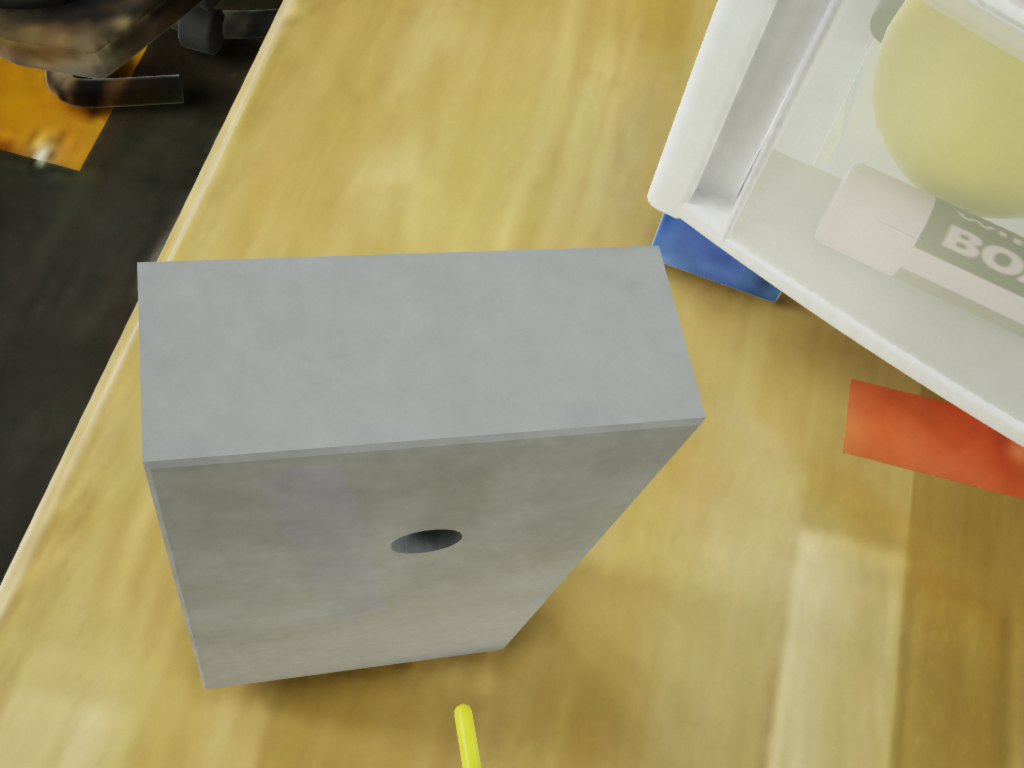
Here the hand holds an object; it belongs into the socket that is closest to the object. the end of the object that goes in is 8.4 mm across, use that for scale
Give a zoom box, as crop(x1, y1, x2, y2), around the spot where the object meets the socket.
crop(360, 398, 730, 768)
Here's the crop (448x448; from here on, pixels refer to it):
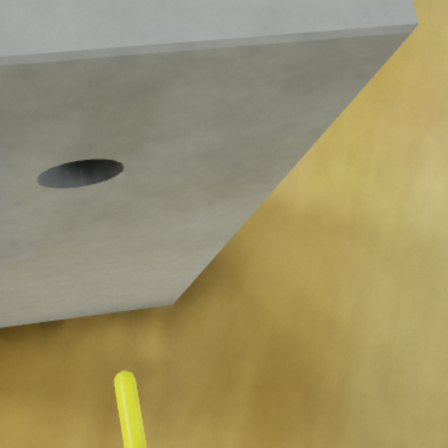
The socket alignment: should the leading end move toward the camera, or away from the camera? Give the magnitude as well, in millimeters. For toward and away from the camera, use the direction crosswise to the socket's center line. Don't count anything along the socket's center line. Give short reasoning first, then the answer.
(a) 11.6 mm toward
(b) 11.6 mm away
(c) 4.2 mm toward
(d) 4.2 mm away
Leading end at [123, 370], socket at [80, 174]
Gap along the axis ≈ 22.8 mm
Pushed straight in, it lands at [94, 181]
Its miss has a component of 9.9 px away from the camera
Scale that way ≈ 2.38 px/mm
Offset = 9.9 / 2.38 = 4.2 mm
Answer: c
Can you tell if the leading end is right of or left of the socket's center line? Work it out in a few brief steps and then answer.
Leading end at [123, 370], socket at [80, 174]
Gap along the axis ≈ 22.8 mm
Pushed straight in, it lands at [94, 181]
Its miss has a component of 13.4 px right
Scale that way ≈ 8.25 px/mm
Offset = 13.4 / 8.25 = 1.6 mm
Answer: right
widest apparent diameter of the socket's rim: 89 px
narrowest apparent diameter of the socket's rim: 26 px
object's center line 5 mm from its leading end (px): [130, 415]
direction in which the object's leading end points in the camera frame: [-0.19, -0.90, 0.40]
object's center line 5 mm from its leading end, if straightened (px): [129, 415]
